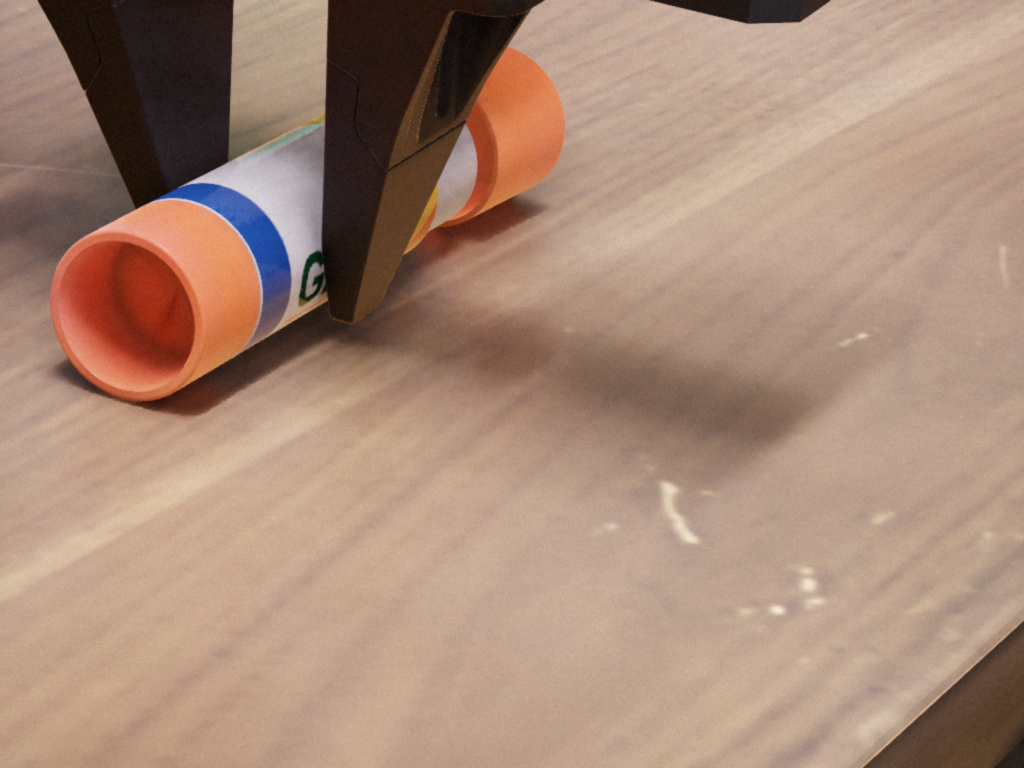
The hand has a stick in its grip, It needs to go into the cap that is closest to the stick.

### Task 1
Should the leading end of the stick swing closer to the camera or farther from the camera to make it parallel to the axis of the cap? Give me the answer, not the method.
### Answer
Closer

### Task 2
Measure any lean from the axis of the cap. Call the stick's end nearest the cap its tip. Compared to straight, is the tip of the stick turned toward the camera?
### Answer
No

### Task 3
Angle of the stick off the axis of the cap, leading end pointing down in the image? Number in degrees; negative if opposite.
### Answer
-2

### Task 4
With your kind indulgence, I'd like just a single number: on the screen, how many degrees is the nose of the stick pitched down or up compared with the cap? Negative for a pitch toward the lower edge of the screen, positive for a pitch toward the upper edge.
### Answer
+2°
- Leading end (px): (412, 156)
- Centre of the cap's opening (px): (429, 149)
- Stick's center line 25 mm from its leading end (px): (345, 194)
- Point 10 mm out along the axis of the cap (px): (399, 163)
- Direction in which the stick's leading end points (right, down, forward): [0.42, -0.30, 0.86]
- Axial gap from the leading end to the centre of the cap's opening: 4.8 mm
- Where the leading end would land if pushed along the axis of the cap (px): (427, 150)
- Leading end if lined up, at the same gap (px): (414, 156)
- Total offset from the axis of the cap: 0.5 mm
